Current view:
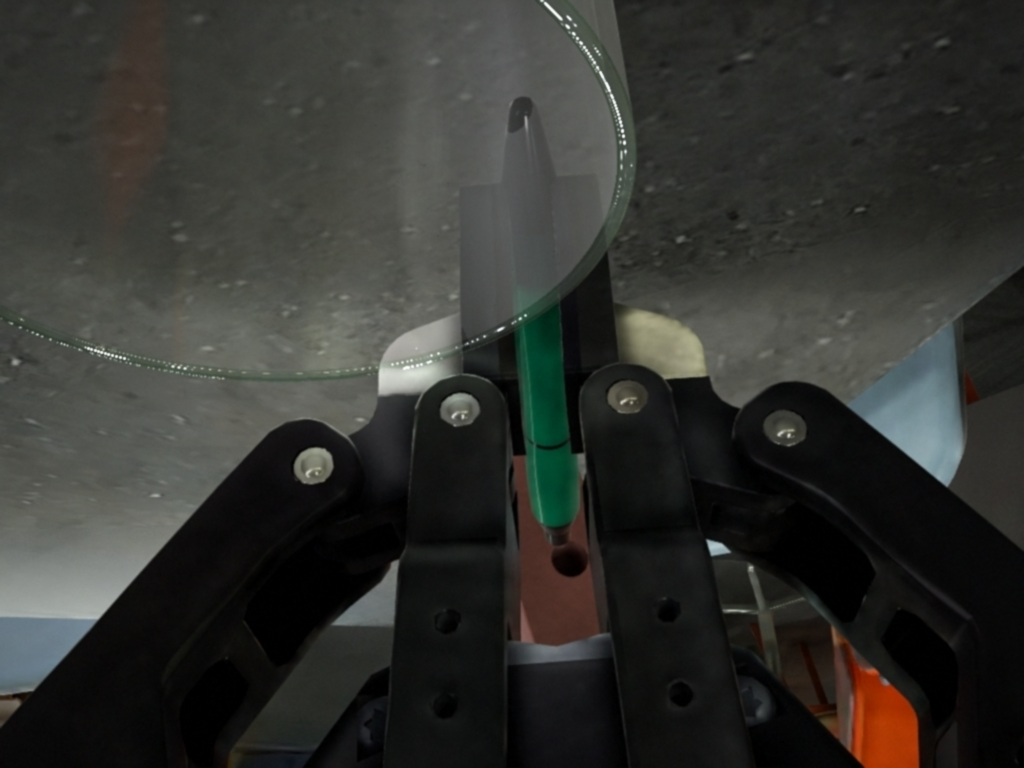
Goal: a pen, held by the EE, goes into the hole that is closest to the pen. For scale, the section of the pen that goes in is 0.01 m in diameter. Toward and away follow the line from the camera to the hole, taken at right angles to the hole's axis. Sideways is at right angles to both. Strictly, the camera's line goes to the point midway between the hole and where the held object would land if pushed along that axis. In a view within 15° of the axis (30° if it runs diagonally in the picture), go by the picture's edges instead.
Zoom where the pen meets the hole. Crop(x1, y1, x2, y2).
crop(410, 420, 650, 660)
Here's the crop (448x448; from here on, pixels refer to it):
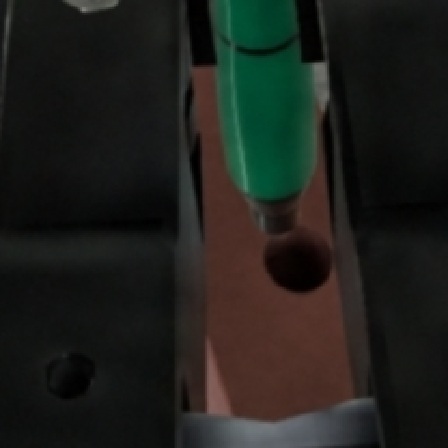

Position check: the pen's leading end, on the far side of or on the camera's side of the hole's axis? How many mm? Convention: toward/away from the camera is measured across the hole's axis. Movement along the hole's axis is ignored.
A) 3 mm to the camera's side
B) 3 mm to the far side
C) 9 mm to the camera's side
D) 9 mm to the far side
C

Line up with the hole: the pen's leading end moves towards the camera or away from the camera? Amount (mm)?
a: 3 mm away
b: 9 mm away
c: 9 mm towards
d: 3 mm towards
b

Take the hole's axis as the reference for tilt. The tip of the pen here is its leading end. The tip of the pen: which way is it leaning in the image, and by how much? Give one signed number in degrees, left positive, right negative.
-12°

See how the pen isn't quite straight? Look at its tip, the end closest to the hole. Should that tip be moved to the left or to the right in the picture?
Left
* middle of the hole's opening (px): (298, 258)
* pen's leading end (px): (276, 216)
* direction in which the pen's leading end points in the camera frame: [0.07, 0.55, 0.83]
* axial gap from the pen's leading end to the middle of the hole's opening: 33 mm
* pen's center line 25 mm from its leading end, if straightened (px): (308, 148)
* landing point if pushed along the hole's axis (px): (240, 291)
